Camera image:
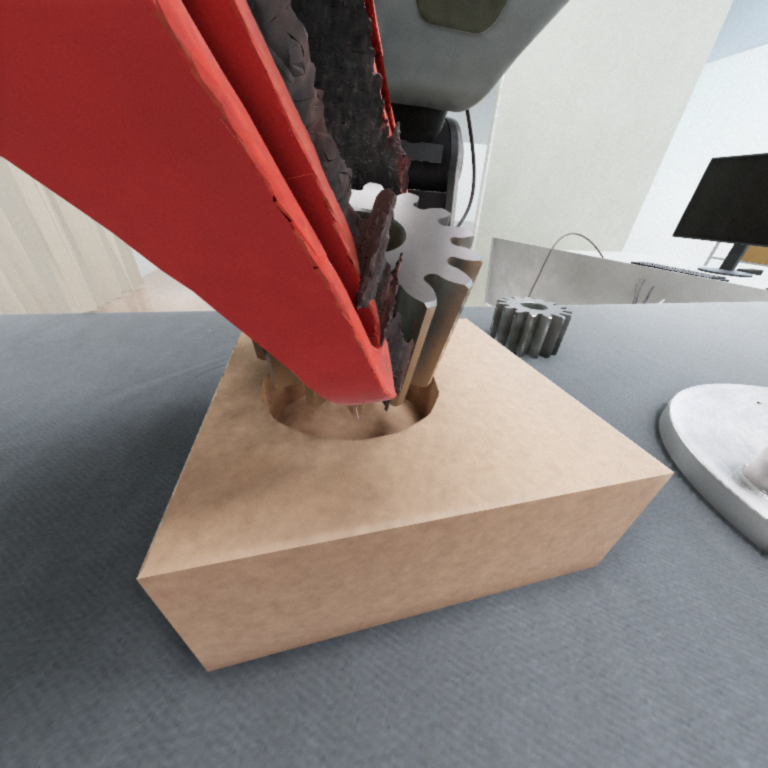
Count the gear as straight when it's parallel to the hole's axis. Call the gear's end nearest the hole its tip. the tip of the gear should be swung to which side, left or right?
right
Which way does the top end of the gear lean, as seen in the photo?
Right
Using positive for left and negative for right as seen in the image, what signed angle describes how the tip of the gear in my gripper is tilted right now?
3°
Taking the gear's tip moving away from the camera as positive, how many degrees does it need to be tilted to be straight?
-21°
